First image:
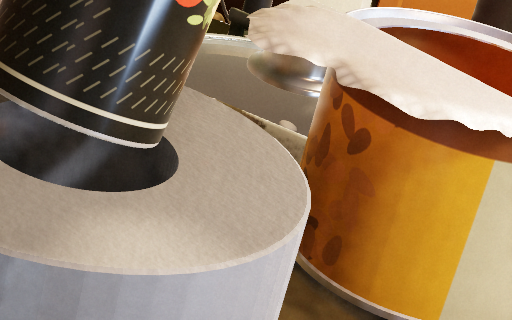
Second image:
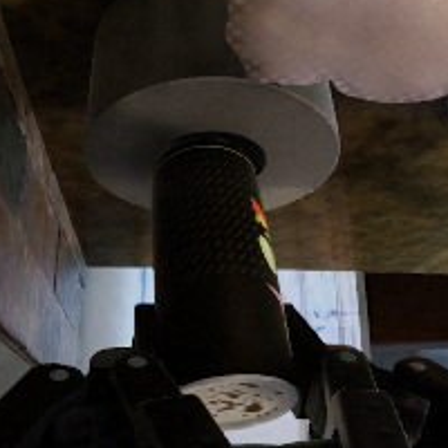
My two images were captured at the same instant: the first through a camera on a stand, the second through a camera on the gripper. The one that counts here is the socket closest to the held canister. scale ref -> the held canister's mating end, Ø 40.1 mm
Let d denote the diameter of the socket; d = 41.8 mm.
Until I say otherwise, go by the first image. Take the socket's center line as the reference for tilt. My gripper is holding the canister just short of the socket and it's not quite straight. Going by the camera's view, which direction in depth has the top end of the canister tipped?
Away from the camera

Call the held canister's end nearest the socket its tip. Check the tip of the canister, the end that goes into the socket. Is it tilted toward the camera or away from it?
Toward the camera

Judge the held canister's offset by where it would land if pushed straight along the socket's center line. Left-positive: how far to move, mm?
-3.5 mm

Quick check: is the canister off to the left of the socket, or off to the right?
It's off to the left.

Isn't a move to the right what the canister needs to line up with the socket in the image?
Yes

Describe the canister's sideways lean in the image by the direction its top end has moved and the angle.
Right, 11°

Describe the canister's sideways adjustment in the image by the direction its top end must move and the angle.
Left, 11°

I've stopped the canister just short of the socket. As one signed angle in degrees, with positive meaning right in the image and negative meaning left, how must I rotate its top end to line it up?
-11°

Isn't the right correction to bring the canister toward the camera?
Yes
